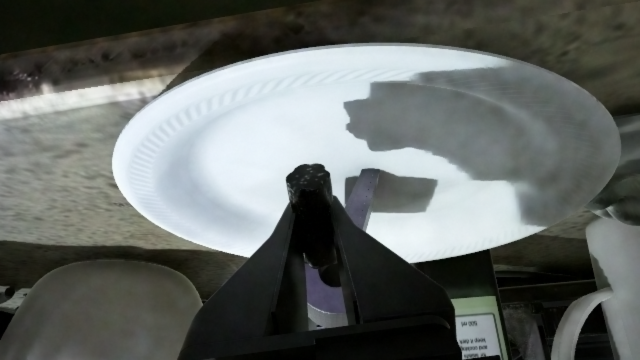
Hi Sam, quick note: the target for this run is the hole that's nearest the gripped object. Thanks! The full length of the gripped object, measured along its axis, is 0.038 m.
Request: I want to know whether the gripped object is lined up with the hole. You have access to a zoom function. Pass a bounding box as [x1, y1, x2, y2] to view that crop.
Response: [250, 140, 440, 330]
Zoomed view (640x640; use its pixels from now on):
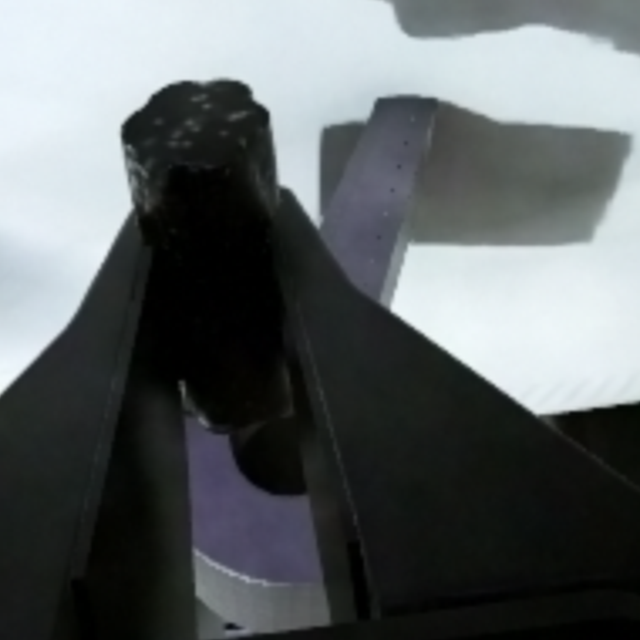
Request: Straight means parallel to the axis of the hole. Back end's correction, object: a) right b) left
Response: a
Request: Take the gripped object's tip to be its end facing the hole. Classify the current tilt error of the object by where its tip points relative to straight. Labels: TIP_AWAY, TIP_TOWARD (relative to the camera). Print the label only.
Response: TIP_TOWARD
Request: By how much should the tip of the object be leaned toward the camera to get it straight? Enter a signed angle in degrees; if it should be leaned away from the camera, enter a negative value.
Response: -28°
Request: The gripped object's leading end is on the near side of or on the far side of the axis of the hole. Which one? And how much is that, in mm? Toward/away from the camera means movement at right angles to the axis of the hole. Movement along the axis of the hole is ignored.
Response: Near side, 3 mm
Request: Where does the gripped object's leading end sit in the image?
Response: (238, 385)
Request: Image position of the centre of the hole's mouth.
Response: (291, 431)
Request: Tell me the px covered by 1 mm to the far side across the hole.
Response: 7.4
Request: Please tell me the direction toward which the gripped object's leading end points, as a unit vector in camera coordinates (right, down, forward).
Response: [0.12, 0.79, 0.60]
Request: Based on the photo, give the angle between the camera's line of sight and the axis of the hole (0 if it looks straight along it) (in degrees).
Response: 16°
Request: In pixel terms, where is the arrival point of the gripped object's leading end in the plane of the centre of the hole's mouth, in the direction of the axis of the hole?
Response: (245, 456)
